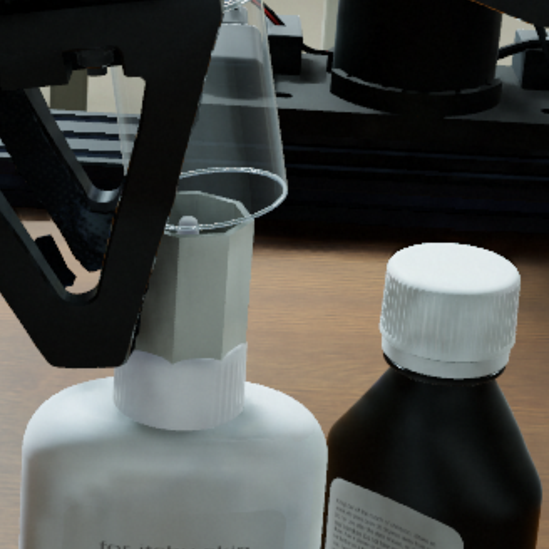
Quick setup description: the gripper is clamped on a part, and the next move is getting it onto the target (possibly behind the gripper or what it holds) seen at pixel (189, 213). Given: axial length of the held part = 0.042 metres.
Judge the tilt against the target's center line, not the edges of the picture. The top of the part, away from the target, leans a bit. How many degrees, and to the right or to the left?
10° to the left
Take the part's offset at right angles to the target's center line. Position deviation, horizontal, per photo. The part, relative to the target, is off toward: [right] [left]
Right
